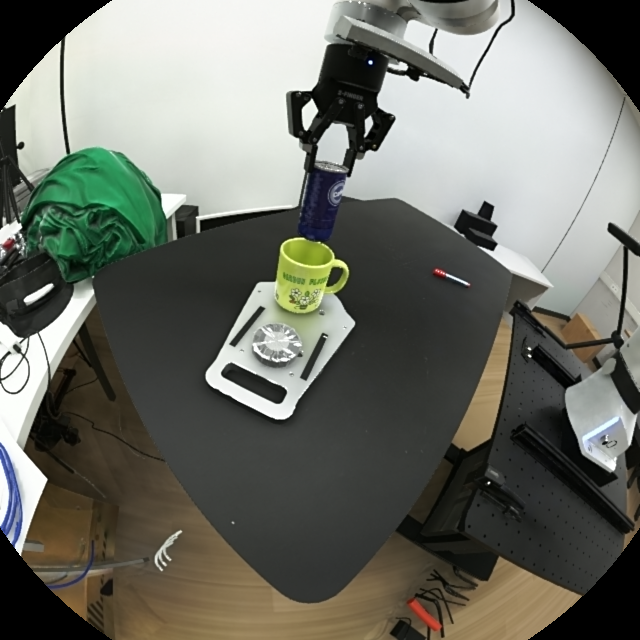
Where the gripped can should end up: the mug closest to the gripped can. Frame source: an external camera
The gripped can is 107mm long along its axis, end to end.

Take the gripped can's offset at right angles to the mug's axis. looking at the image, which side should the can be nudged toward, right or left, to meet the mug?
left
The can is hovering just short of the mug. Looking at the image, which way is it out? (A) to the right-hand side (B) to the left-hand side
A
